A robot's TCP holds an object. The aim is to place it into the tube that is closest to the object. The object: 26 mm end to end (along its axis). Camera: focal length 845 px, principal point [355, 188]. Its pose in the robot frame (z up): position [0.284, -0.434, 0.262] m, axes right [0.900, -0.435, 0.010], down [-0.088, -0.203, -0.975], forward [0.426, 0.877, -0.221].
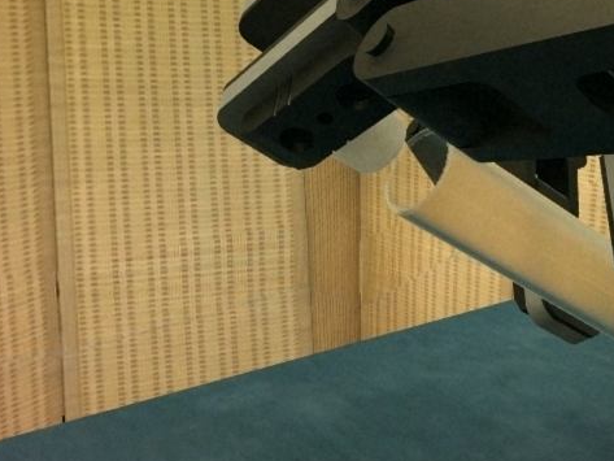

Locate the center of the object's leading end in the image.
[382, 146]

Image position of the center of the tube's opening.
[415, 169]

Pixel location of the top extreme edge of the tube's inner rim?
[438, 132]

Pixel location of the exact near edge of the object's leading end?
[398, 156]

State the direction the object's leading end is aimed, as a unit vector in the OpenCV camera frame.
[0.68, 0.50, 0.54]

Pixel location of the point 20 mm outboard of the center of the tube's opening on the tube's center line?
[344, 125]

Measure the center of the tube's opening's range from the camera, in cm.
18.3 cm

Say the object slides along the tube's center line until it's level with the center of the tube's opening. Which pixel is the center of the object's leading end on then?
[399, 156]

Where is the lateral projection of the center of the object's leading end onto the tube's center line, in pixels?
[398, 158]

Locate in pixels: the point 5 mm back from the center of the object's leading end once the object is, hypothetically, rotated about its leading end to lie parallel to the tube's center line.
[365, 135]

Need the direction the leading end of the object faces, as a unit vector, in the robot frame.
[0.80, 0.07, -0.60]

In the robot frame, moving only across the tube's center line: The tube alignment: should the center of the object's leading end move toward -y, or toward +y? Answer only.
-y

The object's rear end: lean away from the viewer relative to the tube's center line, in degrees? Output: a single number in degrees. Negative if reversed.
-3.7

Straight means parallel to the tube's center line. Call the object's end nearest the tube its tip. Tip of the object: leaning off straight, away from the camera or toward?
Away

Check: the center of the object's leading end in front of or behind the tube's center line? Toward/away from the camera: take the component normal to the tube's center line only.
Behind

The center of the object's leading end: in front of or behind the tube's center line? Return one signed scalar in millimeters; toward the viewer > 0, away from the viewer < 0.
-8.9

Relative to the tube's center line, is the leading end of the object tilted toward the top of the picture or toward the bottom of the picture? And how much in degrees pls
Down, 5.8°

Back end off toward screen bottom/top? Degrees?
Toward screen top, 5.8°
